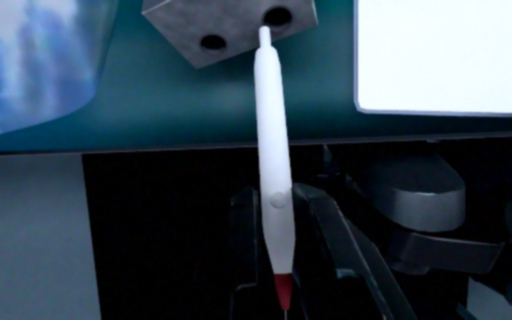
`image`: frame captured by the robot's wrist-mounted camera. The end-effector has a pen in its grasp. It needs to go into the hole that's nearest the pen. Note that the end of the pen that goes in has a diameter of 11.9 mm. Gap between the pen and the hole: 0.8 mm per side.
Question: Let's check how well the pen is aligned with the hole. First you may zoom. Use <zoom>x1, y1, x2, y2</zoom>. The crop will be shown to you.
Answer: <zoom>190, 0, 320, 130</zoom>
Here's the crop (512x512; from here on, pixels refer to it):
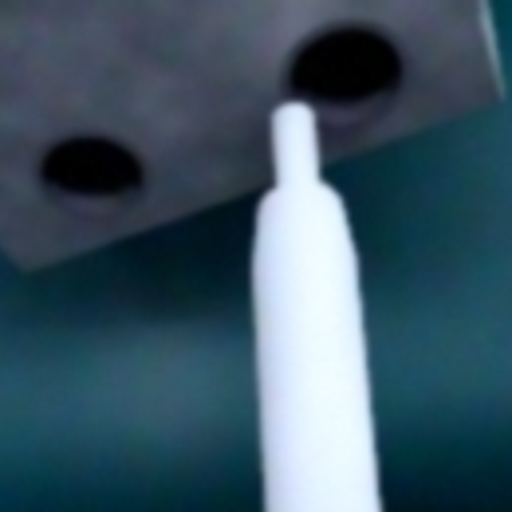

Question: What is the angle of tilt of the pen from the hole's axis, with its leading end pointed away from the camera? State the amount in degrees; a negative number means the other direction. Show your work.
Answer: Leading end at (293, 120)
30 mm back along its center line: (308, 326)
If it were straight, that would be at (307, 322)
The difference has a component of 3.8 px further from the camera
At about 5.61 px/mm, that's 3.8 / 5.61 = 0.7 mm
Its back end leans asin(0.7 / 30) = 1° that way, so its leading end points nearer to the camera
So: -1

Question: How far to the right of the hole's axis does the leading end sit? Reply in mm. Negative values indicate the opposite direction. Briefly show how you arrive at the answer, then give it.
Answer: Leading end at (293, 120), hole at (345, 78)
Gap along the axis ≈ 3.3 mm
Pushed straight in, it lands at (291, 100)
Its miss has a component of 55.5 px to the left
Scale that way ≈ 8.23 px/mm
Offset = 55.5 / 8.23 = 6.7 mm
So: -6.7

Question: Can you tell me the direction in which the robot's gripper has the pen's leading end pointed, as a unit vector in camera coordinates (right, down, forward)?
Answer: [-0.04, -0.94, 0.35]

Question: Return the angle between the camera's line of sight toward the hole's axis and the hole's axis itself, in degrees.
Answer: 42 deg
